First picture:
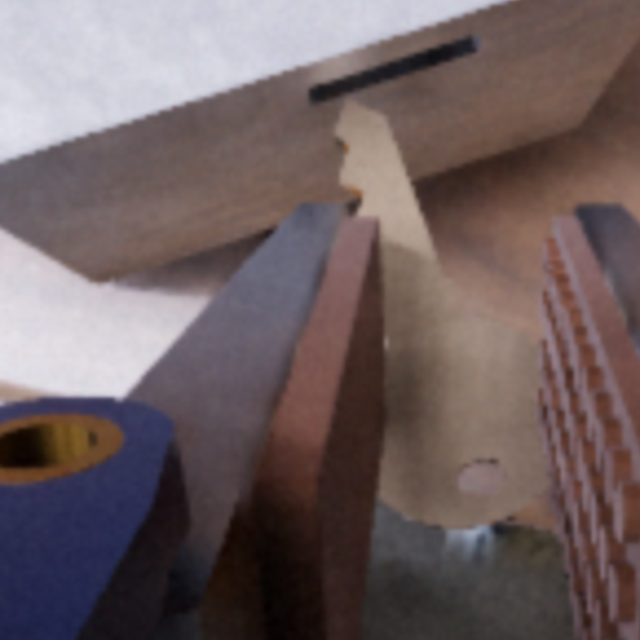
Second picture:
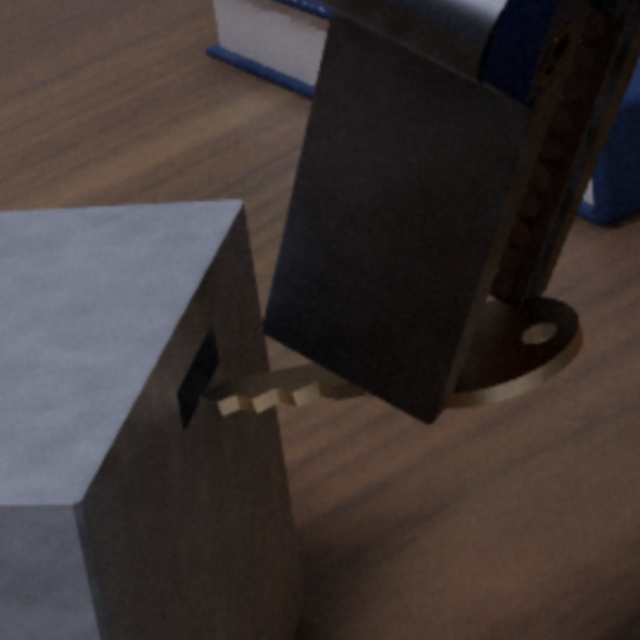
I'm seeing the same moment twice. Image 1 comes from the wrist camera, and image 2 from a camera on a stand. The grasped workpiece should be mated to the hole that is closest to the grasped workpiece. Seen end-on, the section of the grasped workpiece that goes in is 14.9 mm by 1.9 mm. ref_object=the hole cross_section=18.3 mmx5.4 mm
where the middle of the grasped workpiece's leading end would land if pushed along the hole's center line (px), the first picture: (344, 87)
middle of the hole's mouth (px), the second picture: (198, 376)

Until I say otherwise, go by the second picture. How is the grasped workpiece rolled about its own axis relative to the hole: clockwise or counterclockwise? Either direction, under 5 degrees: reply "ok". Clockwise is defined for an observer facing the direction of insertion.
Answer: ok
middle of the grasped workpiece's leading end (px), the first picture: (349, 102)
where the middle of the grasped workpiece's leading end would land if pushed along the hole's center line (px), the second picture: (188, 402)
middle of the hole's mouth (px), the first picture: (395, 69)

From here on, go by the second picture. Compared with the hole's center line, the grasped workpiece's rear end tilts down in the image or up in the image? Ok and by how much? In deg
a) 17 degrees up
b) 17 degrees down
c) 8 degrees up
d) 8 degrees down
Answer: c

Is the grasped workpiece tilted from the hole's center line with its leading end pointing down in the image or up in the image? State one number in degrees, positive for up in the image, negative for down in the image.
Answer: -8

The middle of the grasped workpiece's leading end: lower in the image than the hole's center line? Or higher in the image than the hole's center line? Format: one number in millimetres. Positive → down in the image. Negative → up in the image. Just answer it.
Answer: 3.0

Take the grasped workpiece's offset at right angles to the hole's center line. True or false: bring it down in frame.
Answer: False
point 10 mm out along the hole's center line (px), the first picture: (428, 164)
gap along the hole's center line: 1.5 mm

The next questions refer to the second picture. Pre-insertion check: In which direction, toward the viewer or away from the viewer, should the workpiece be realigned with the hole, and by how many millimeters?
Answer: Away from the viewer, 4.6 mm

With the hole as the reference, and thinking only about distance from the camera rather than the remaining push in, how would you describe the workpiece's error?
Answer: Closer to the camera than the target
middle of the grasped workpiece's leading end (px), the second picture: (201, 402)
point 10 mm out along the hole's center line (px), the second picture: (280, 374)
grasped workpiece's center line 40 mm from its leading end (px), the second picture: (532, 343)

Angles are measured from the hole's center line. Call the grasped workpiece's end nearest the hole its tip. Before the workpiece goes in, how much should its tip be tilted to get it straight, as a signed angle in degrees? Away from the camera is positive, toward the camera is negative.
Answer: -5°

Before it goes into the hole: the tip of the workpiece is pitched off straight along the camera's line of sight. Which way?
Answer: Away from the lens

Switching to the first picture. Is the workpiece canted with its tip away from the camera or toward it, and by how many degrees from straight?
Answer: Tip away from the camera, 10°
